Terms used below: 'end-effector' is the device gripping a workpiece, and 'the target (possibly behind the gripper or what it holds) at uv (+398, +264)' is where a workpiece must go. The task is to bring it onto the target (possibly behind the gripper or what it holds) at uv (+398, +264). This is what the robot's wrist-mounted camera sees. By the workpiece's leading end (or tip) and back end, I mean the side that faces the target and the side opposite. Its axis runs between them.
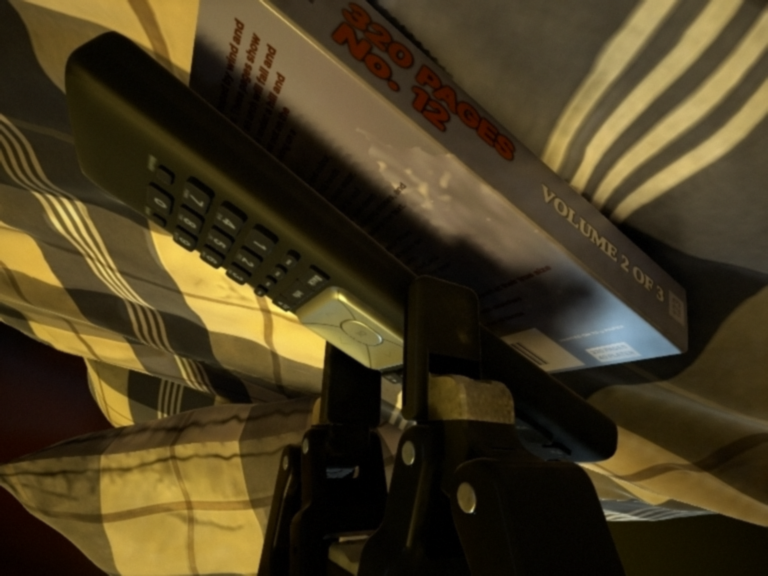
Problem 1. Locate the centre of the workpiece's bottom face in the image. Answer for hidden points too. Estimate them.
(384, 284)
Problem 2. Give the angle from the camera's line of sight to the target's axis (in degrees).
56°
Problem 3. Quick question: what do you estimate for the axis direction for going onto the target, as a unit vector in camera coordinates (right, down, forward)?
[0.35, -0.79, 0.50]
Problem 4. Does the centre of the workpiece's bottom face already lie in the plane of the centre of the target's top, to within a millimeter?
no
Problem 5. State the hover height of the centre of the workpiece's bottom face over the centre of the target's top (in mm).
15 mm
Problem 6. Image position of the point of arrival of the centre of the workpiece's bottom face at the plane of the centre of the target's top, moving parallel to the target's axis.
(399, 252)
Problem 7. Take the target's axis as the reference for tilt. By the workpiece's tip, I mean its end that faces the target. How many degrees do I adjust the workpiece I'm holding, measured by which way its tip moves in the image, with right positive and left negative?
-2°
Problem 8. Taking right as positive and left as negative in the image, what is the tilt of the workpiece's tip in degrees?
2°
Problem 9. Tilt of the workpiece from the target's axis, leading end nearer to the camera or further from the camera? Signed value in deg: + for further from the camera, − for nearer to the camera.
1
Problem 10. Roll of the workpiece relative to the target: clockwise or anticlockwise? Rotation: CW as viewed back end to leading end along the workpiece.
clockwise
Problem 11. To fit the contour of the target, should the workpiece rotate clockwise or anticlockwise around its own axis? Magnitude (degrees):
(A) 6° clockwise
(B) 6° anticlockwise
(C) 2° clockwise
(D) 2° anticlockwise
D
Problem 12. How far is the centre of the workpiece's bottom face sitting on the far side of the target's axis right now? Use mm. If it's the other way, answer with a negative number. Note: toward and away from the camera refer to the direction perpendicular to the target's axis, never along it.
-7
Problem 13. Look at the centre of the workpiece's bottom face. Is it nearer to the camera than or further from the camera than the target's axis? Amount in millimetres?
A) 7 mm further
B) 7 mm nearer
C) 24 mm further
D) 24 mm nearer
B
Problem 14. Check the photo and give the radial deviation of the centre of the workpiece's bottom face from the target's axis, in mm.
7 mm
